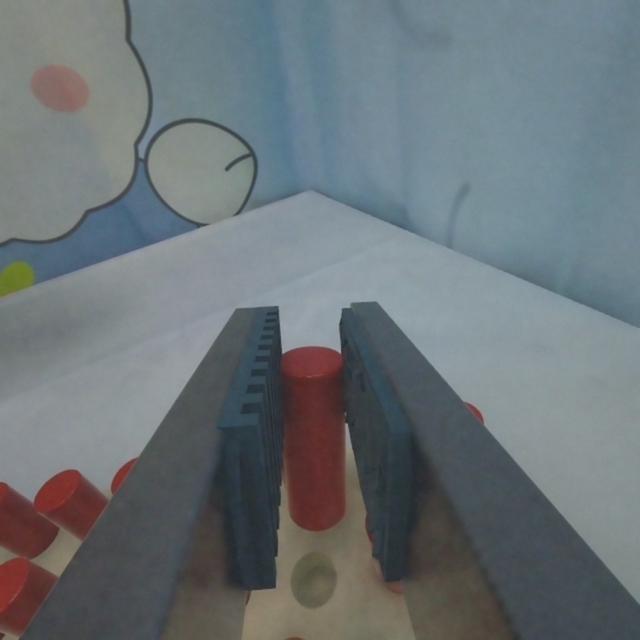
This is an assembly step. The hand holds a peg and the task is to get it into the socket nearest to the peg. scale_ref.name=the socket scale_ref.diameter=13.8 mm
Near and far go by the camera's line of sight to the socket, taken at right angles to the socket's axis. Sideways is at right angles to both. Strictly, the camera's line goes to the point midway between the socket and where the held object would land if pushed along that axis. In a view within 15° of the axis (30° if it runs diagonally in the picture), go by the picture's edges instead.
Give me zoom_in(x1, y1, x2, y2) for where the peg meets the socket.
zoom_in(110, 260, 490, 640)
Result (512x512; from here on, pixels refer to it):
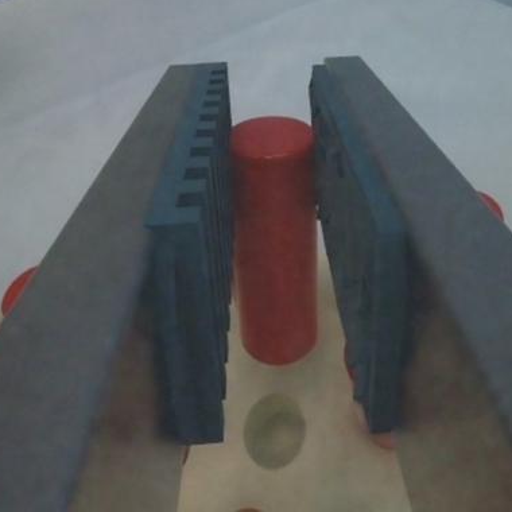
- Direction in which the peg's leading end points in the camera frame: [0.03, 0.94, 0.33]
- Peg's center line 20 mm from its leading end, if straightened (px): (255, 272)
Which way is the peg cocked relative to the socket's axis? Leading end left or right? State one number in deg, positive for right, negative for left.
-15.6
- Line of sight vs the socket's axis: 20.1°
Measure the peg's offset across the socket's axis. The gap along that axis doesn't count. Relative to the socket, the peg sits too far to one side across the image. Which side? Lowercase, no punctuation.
right
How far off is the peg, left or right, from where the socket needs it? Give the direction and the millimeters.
9.2 mm right
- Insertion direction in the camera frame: [0.19, 0.79, 0.59]
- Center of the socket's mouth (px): (273, 428)
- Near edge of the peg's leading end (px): (299, 362)
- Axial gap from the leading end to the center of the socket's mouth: 36.2 mm
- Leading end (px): (279, 331)
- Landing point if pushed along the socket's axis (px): (309, 406)
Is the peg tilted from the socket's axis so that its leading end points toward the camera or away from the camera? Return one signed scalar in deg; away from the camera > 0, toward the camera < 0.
-11.3
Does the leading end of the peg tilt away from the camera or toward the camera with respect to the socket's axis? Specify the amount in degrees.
Toward, 11.3°
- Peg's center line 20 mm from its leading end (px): (275, 241)
